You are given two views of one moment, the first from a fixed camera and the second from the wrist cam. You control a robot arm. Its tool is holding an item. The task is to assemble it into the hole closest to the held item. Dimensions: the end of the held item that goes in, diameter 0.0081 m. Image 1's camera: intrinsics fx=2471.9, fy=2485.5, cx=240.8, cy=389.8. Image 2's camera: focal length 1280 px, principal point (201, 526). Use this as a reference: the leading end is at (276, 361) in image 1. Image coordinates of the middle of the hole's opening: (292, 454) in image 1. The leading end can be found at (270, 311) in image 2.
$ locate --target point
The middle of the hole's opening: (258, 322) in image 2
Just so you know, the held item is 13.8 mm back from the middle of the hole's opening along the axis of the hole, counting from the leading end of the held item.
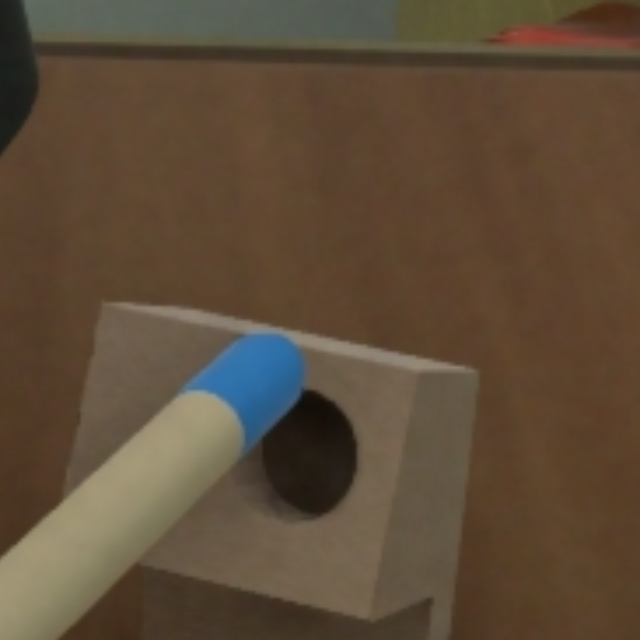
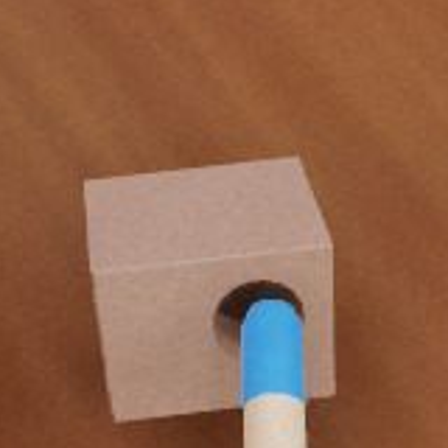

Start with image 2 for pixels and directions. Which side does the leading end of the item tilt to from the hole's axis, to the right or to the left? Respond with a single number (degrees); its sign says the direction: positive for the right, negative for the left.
11.7
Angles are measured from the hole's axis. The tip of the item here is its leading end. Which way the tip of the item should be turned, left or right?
It should be turned to the left.
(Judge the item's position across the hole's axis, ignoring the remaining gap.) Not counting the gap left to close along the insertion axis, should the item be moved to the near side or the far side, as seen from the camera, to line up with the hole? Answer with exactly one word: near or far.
far
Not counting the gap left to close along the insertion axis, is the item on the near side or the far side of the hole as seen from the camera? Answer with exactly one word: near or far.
near
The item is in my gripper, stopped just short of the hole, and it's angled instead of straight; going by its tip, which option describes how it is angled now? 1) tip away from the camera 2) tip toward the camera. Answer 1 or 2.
2
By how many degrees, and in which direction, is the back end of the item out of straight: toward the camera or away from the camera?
25.5°, away from the camera
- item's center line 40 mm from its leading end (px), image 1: (61, 568)
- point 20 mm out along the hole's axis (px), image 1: (236, 462)
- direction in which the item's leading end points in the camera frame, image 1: [0.45, -0.42, 0.79]
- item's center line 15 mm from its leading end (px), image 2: (274, 412)
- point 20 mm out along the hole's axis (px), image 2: (279, 397)
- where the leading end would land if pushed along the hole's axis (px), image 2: (256, 263)
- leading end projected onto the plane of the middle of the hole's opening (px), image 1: (313, 361)
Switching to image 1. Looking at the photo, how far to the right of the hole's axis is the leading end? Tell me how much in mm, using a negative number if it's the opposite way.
2.1
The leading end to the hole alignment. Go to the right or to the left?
left
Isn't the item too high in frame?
Yes
